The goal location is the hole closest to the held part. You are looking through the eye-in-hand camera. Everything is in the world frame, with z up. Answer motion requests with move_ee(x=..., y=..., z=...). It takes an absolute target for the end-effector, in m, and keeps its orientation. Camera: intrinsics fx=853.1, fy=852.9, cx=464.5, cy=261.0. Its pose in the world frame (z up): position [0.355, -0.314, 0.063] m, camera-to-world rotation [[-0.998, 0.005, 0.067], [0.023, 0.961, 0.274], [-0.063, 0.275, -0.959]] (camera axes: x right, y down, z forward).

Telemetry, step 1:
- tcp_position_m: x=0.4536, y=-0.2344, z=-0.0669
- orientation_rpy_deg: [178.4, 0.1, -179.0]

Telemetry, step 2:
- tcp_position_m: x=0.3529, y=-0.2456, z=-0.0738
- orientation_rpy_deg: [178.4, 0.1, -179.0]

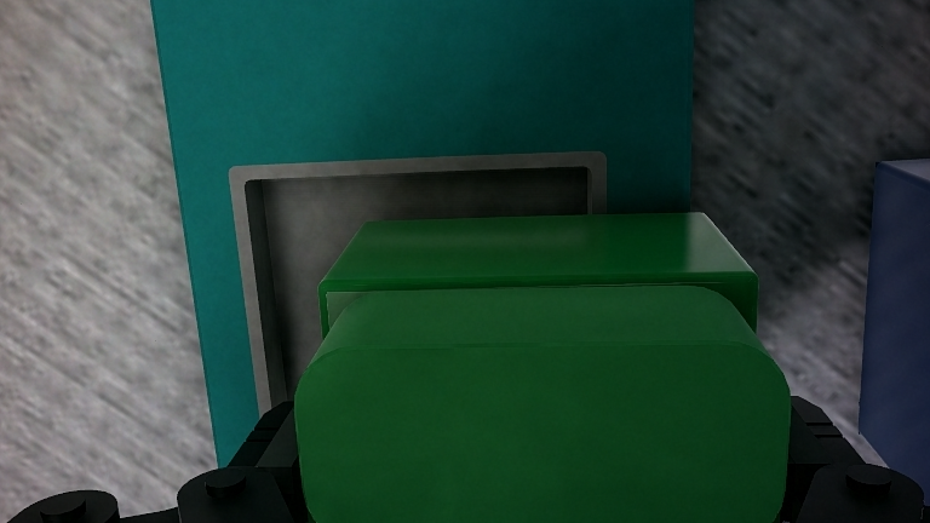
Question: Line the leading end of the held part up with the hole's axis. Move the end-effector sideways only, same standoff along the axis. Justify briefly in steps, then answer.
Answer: Now at x=0.3529, y=-0.2456, z=-0.0738
Move by x=0.0212, y=-0.0074, z=0.0000
x: 0.3529 + 0.0212 = 0.3741
y: -0.2456 - 0.0074 = -0.2530
z: -0.0738 + 0.0000 = -0.0738
Answer: move_ee(x=0.3741, y=-0.2530, z=-0.0738)

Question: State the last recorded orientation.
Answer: [178.4, 0.1, -179.0]
